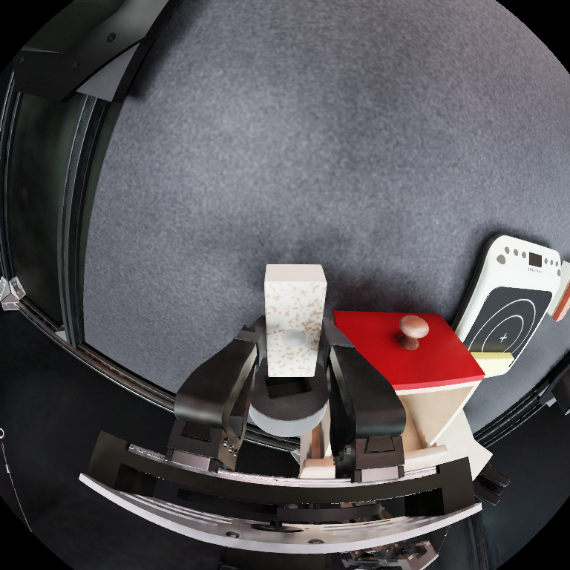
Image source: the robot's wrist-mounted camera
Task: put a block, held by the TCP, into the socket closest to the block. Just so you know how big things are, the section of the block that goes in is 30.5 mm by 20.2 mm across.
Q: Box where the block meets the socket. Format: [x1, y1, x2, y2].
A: [190, 210, 430, 450]
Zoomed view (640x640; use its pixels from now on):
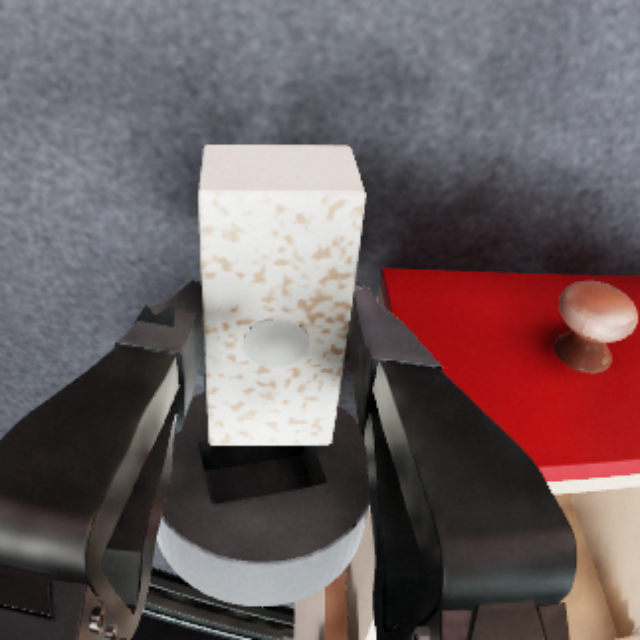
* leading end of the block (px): [269, 416]
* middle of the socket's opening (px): [261, 462]
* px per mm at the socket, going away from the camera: 2.7
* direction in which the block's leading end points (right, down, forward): [-0.01, 0.86, 0.51]
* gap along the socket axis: 24.8 mm
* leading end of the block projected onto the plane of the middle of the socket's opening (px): [266, 470]
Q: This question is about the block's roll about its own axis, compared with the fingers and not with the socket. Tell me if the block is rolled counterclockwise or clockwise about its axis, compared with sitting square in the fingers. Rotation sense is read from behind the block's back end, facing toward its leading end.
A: counterclockwise
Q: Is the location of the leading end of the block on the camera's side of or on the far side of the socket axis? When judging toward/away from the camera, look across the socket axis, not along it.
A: camera's side
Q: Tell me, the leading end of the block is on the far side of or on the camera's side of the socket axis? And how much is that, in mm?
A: camera's side, 2.8 mm
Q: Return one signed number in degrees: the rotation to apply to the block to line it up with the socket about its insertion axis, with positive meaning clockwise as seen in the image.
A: -12
